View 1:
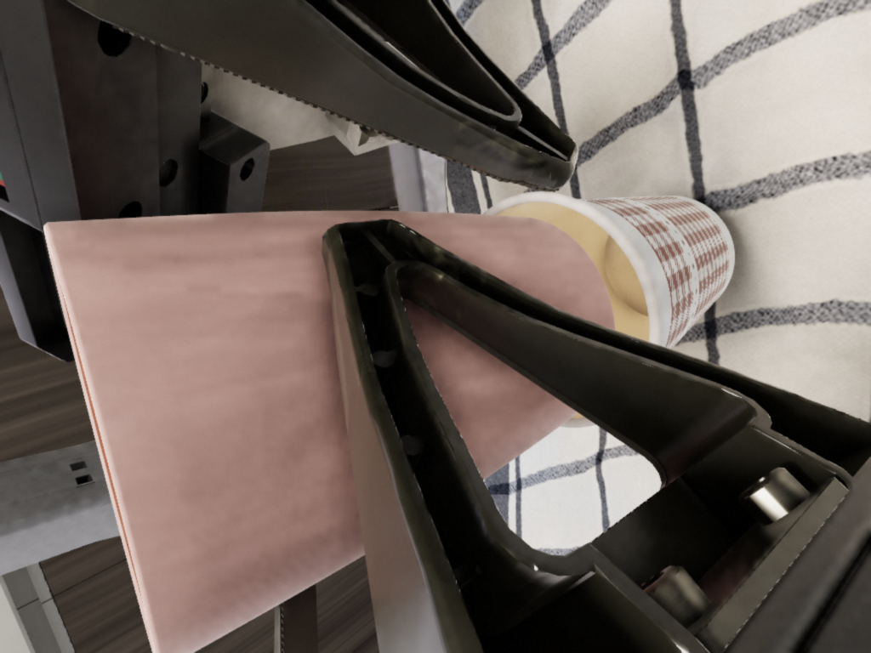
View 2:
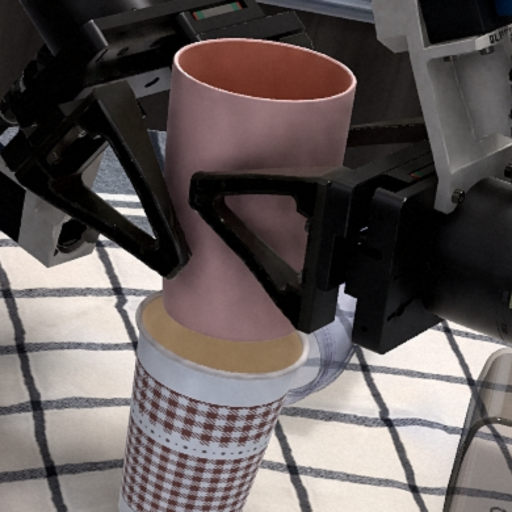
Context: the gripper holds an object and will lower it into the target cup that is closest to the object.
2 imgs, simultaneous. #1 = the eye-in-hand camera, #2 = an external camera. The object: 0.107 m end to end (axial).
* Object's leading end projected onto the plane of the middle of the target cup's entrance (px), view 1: (544, 313)
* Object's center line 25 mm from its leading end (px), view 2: (240, 257)
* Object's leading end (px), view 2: (233, 312)
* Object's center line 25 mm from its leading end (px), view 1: (464, 338)
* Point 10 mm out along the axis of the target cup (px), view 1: (517, 325)
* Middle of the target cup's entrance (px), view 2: (223, 329)
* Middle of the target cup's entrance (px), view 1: (537, 316)
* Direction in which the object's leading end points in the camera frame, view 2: [-0.13, 0.90, 0.41]

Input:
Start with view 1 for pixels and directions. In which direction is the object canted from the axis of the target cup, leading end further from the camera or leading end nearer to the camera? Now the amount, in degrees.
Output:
3° nearer

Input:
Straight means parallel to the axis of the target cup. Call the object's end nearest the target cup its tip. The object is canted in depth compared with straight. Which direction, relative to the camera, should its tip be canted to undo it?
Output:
Away from the camera

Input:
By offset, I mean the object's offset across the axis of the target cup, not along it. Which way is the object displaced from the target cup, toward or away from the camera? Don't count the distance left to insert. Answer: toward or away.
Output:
toward

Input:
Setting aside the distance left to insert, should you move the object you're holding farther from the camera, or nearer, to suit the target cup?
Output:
Farther
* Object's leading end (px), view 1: (529, 319)

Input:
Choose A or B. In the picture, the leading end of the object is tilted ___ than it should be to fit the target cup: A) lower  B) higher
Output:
A

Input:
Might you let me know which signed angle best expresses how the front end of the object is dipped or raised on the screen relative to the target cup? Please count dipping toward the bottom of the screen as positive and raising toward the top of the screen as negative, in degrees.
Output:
+6°
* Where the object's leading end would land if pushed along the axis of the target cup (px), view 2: (229, 328)
